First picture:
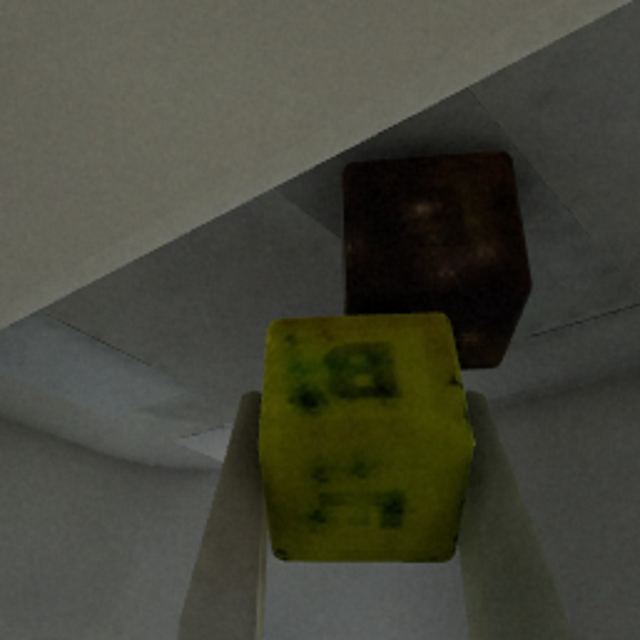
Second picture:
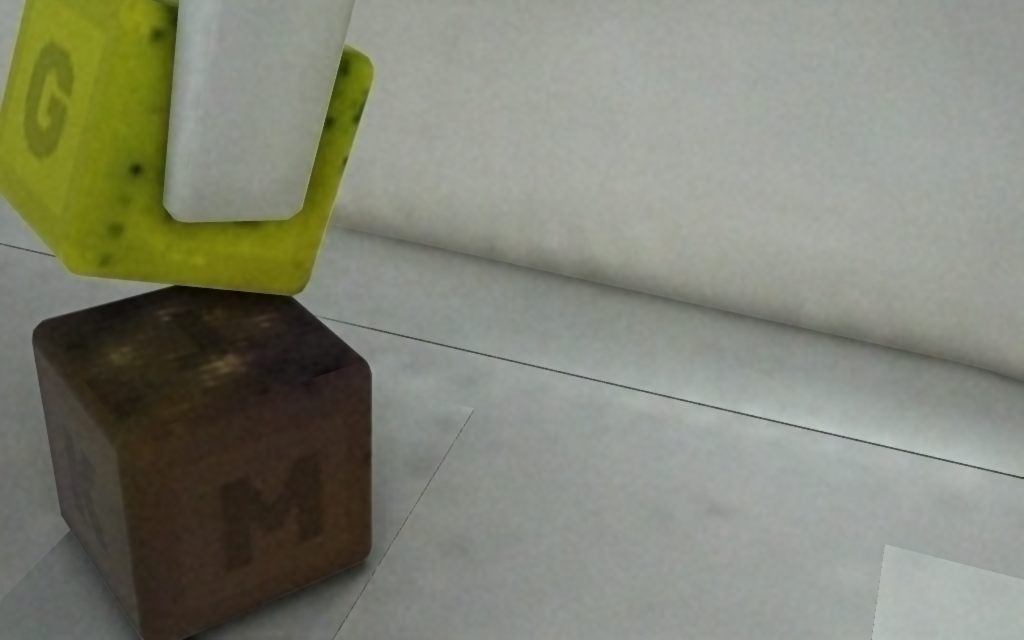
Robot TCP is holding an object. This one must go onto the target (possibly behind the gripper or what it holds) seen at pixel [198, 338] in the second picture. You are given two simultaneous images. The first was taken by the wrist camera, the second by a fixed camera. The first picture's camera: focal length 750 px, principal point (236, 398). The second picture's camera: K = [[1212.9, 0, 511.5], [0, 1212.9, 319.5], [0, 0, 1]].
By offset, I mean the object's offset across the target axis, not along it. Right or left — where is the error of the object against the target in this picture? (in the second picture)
Left

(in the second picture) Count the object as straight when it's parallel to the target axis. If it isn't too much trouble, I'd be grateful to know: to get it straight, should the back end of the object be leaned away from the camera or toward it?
Toward

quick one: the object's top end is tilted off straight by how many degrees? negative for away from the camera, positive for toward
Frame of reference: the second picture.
-8°

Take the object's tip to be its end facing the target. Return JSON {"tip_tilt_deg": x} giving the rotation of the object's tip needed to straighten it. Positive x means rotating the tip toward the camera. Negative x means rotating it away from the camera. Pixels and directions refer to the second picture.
{"tip_tilt_deg": -8}

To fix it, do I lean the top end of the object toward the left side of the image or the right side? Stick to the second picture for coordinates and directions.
Left side

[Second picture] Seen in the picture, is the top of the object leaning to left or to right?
right

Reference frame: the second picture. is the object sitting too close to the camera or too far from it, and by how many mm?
too far from the camera, 15.2 mm

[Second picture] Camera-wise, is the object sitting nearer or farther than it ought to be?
farther
